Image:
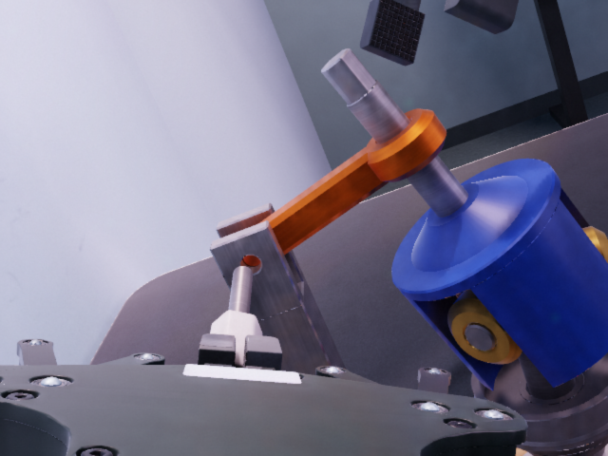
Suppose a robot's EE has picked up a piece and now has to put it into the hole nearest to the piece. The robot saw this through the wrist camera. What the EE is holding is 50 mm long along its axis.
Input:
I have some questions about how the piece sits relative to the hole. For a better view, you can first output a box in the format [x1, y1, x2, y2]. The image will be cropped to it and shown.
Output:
[200, 230, 310, 340]
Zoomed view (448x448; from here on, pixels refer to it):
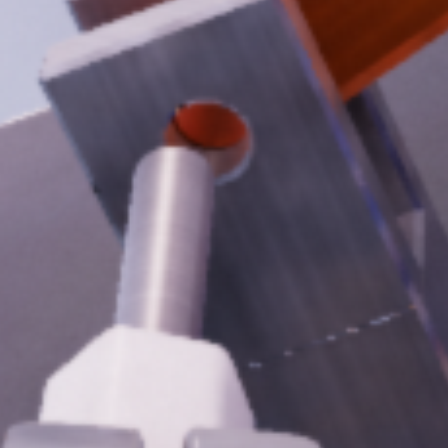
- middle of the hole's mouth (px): [206, 141]
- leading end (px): [175, 173]
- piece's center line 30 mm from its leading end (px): [148, 420]
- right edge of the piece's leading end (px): [214, 179]
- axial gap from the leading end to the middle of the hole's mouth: 6.4 mm
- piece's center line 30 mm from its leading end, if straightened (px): [132, 371]
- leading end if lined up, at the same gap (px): [199, 178]
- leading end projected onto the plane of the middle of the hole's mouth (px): [183, 137]

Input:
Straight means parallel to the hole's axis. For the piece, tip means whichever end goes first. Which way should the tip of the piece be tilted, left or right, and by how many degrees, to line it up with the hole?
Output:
Right, 3.2 degrees

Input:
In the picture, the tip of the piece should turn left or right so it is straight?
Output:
right

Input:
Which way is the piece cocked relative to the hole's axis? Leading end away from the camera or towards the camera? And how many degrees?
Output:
towards, 7.0°

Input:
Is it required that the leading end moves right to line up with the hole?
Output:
yes

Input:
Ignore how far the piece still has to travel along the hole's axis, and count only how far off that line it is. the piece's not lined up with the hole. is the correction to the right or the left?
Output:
to the right
